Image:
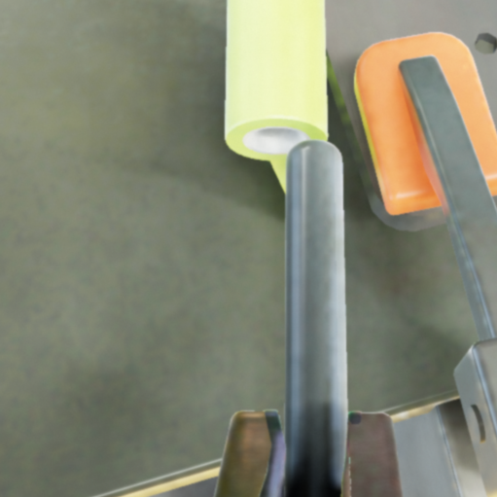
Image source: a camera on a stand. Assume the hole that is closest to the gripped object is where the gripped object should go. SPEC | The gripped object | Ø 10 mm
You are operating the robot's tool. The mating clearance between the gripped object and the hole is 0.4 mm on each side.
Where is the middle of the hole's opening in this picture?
(276, 140)
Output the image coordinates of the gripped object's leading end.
(314, 146)
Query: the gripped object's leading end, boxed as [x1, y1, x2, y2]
[288, 134, 339, 157]
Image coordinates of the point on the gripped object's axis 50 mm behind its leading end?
(315, 432)
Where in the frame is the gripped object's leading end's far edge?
(313, 157)
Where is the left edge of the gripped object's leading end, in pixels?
(288, 146)
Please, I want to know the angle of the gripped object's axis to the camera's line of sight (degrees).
64°
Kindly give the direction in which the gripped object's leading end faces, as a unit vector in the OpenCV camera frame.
[-0.02, -0.92, 0.39]
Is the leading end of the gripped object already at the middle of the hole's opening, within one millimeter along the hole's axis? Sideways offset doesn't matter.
no
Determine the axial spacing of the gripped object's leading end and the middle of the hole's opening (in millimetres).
3 mm
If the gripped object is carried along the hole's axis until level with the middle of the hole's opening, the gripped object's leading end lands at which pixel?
(313, 131)
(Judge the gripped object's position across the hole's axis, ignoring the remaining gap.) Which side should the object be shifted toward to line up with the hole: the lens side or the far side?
the far side
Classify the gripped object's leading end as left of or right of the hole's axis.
right
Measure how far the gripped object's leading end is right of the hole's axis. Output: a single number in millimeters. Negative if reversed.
+7
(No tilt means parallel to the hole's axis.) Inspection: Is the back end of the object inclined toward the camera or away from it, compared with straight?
The back end is inclined 2° toward the camera.
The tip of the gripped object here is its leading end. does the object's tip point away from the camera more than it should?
yes
